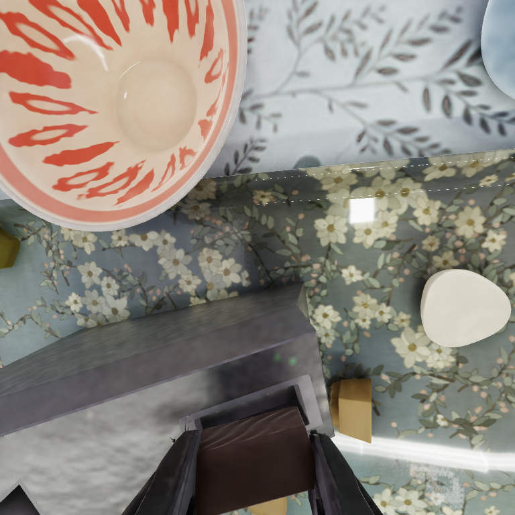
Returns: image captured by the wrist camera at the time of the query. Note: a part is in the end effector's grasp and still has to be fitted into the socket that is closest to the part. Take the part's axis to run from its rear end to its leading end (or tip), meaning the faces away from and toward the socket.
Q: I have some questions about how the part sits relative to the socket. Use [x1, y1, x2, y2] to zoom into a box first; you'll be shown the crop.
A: [80, 275, 320, 515]
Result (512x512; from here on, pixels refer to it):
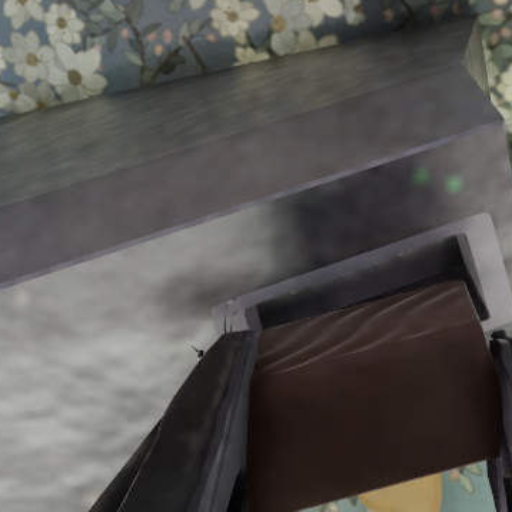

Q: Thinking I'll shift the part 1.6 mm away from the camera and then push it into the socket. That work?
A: No. That move goes the wrong way. Swing the part's rear end 6° right and 29° away from the camera, pivoting on its leading end. Shift the part 1.6 mm towards the camera. Then slide it straight in.

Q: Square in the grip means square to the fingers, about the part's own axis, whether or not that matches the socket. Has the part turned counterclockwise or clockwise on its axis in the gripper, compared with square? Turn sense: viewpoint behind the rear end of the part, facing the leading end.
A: counterclockwise
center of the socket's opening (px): (370, 315)
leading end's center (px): (373, 351)
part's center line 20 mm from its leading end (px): (371, 416)
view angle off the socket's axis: 46°
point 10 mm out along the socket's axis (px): (384, 368)
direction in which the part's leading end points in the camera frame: [0.00, 0.16, 0.99]
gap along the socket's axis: 5.2 mm
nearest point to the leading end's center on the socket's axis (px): (377, 341)
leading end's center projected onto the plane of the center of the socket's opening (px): (366, 324)
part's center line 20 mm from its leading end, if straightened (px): (407, 482)
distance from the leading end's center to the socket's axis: 1.9 mm
